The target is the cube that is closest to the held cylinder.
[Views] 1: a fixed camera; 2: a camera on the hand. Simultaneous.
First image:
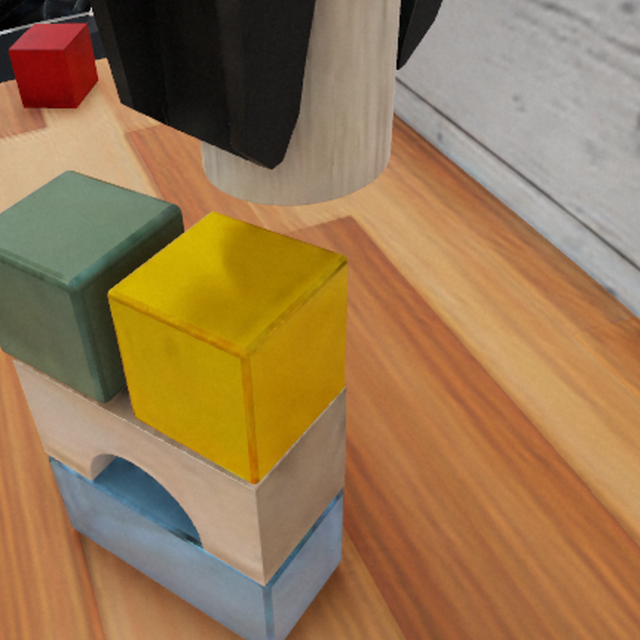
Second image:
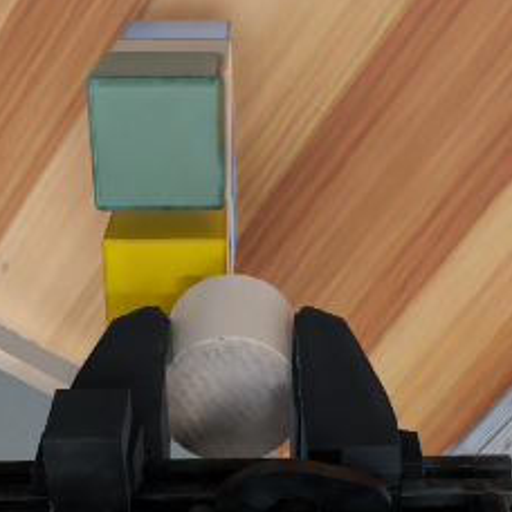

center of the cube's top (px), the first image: (226, 272)
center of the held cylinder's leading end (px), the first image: (294, 157)
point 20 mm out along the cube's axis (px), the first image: (215, 158)
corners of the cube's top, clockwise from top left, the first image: (102, 291), (211, 206), (351, 253), (245, 356)
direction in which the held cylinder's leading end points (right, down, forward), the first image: [0.12, 0.73, 0.67]
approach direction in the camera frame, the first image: [0.13, 0.73, 0.67]
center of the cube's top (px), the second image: (165, 296)
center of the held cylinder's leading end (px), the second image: (233, 332)
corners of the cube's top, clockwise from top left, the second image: (99, 239), (226, 240), (227, 350), (106, 350)
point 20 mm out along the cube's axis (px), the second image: (158, 336)
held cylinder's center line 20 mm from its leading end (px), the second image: (231, 377)
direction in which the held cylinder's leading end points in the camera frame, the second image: [-0.06, -0.43, 0.90]
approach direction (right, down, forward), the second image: [-0.05, -0.42, 0.90]
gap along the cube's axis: 13.0 mm
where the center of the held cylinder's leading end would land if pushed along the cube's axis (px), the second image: (234, 307)
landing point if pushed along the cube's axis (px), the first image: (296, 227)

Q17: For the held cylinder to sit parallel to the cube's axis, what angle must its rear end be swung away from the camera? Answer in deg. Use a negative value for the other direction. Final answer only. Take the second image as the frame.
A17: 0
